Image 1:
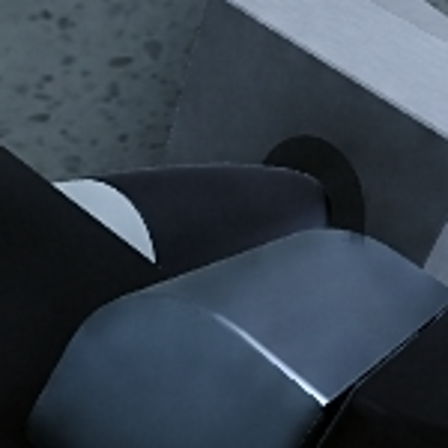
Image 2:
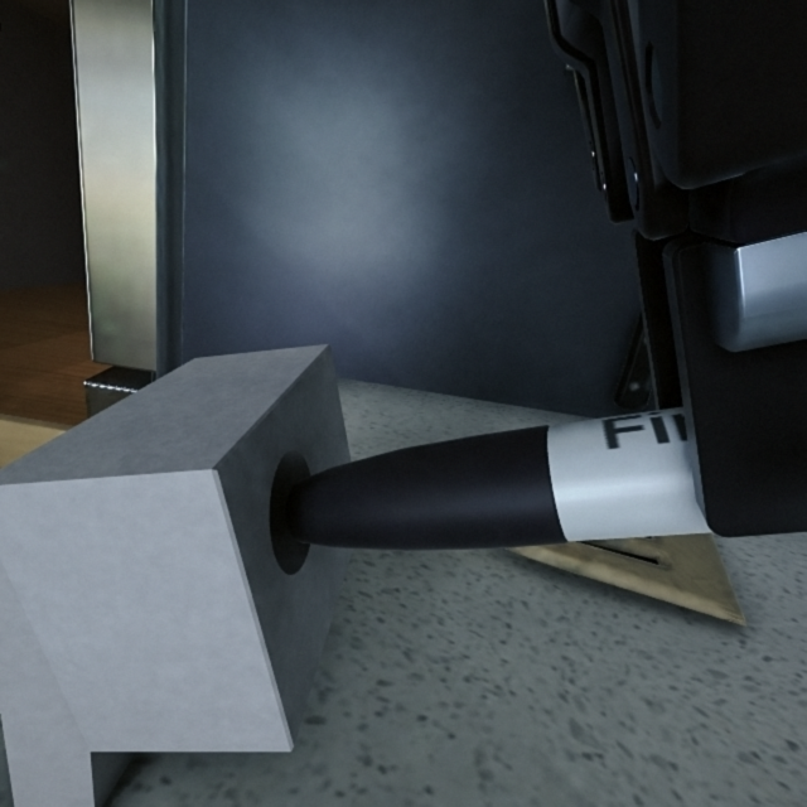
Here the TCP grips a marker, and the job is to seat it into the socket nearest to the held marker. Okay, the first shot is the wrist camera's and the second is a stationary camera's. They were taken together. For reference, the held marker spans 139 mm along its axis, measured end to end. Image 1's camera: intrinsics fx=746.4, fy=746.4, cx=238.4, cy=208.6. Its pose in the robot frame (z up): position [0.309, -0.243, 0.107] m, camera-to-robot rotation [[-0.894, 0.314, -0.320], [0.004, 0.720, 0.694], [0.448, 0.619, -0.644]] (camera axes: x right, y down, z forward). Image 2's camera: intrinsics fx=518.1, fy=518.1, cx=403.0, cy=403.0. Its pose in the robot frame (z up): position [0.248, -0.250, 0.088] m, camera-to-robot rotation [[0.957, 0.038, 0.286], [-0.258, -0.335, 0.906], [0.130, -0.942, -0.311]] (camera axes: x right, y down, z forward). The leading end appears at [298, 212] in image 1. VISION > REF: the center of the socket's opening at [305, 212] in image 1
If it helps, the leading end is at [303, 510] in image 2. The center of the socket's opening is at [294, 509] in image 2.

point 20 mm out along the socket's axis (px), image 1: [221, 238]
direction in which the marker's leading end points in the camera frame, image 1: [0.52, -0.13, 0.84]
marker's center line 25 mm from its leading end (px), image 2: [415, 497]
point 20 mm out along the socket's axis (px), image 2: [389, 504]
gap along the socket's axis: 1.9 mm
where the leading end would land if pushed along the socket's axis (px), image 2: [294, 511]
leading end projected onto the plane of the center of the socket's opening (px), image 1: [305, 210]

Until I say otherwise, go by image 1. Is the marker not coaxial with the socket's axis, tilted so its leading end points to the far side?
yes

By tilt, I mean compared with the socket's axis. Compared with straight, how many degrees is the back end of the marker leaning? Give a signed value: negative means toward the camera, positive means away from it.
-14°

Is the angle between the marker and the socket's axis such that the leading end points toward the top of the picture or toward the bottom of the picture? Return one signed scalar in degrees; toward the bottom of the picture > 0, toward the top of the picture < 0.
0
